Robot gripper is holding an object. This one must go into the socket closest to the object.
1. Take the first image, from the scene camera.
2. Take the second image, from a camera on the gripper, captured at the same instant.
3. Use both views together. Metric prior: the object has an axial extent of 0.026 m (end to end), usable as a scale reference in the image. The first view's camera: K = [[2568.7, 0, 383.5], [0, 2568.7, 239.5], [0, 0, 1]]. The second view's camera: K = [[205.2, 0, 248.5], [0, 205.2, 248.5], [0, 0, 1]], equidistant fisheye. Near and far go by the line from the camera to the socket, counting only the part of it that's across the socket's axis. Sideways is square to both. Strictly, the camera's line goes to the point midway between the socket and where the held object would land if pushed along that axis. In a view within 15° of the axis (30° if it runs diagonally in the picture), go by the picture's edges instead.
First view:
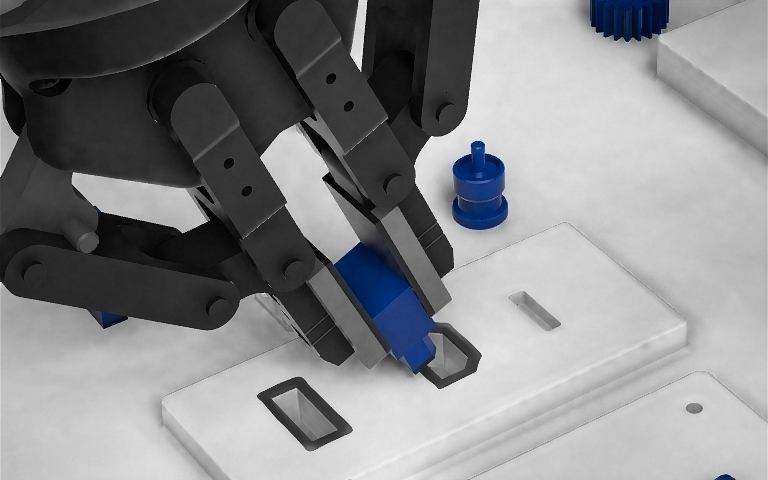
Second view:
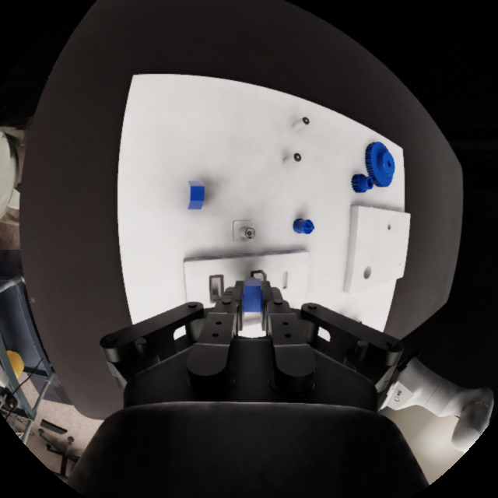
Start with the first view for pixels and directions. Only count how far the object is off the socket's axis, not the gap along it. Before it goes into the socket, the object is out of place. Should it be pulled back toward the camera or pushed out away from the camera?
Pushed out
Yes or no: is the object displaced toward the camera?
Yes
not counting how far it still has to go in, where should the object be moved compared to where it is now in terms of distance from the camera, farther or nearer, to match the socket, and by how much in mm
farther, 3.8 mm
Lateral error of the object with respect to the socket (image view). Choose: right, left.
Left
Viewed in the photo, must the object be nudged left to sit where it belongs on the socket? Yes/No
No
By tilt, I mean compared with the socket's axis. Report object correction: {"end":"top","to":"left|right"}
{"end":"top","to":"right"}
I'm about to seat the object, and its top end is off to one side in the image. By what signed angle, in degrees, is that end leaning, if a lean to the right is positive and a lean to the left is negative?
-19.7°
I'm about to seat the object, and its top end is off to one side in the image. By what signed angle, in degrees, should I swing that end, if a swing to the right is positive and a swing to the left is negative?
19.7°
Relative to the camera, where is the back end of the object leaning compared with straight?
Toward the camera
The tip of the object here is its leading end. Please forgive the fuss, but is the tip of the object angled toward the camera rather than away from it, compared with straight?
No
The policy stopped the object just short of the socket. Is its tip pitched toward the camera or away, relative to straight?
Its tip is pitched away from the camera.
